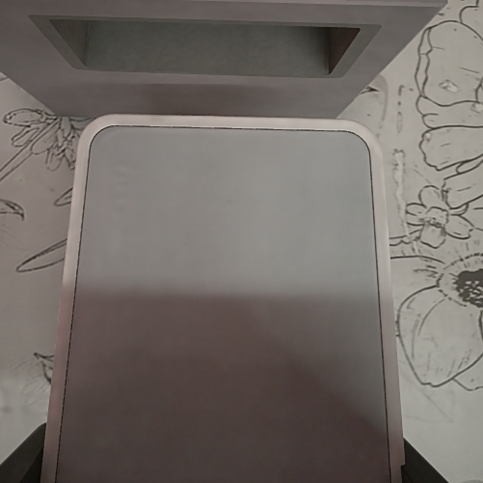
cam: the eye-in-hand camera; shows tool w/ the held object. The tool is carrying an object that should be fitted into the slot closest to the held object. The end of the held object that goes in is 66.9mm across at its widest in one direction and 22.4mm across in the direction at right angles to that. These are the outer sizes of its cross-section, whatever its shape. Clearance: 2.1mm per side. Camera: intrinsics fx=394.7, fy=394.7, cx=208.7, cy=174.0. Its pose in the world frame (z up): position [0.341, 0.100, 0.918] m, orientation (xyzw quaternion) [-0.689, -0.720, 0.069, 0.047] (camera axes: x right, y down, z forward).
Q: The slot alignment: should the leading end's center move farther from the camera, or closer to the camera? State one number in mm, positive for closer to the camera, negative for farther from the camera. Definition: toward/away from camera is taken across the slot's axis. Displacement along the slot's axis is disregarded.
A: -0.3
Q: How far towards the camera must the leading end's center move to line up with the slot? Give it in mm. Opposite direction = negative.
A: -0.3
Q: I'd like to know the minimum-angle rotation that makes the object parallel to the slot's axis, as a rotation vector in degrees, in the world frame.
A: [0, 4, -1]
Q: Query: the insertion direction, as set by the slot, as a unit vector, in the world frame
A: [-1.00, 0.00, 0.00]
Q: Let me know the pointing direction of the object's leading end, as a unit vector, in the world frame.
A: [-1.00, -0.02, -0.07]
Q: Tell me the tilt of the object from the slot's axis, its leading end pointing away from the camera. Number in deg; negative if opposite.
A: +4.2
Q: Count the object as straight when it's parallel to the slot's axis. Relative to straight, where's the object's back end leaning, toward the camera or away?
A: It's leaning toward the camera.
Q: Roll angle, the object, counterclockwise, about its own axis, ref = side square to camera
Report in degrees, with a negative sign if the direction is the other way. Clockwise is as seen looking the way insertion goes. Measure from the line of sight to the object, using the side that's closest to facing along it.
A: -1.3
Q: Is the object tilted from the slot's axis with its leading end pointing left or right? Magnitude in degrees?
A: 0.9° left
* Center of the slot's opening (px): (204, 51)
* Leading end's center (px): (228, 131)
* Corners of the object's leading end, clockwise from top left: (94, 112), (366, 118), (337, 147), (117, 142)
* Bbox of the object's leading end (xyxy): [94, 112, 366, 147]
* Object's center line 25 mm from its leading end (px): (225, 232)
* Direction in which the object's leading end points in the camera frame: [0.03, -0.97, 0.23]
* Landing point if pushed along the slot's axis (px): (231, 51)
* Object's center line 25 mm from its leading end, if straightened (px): (224, 233)
